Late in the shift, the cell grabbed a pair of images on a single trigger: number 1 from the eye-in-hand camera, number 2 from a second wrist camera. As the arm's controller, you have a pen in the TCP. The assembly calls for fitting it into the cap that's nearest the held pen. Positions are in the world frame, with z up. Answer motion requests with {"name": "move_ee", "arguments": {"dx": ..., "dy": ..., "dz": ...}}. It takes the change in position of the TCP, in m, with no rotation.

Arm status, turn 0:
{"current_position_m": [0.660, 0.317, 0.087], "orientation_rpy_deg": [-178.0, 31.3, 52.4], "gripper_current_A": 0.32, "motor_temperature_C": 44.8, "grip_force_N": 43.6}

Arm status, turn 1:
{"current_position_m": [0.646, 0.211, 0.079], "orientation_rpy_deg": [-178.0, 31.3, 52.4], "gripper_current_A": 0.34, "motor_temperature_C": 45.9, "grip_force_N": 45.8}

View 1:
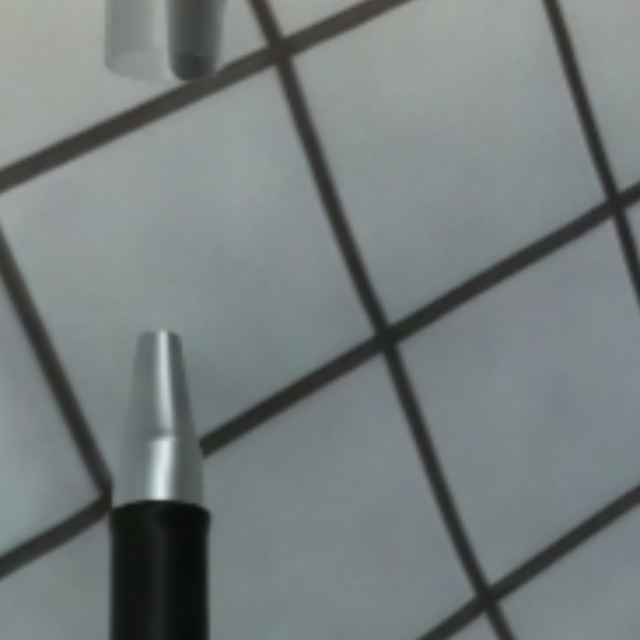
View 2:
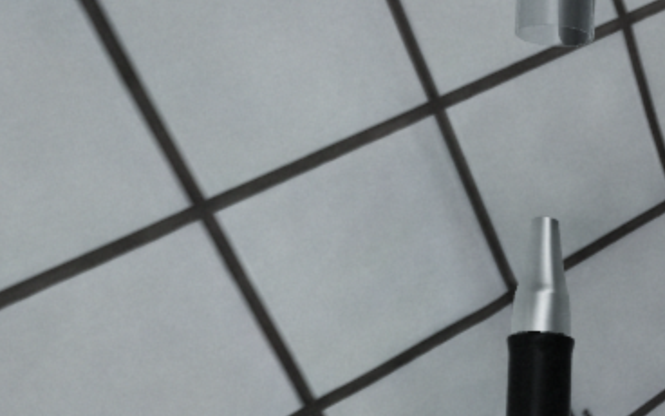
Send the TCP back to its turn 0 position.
{"name": "move_ee", "arguments": {"dx": 0.014, "dy": 0.106, "dz": 0.008}}
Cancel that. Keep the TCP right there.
{"name": "move_ee", "arguments": {"dx": 0.000, "dy": 0.000, "dz": 0.000}}
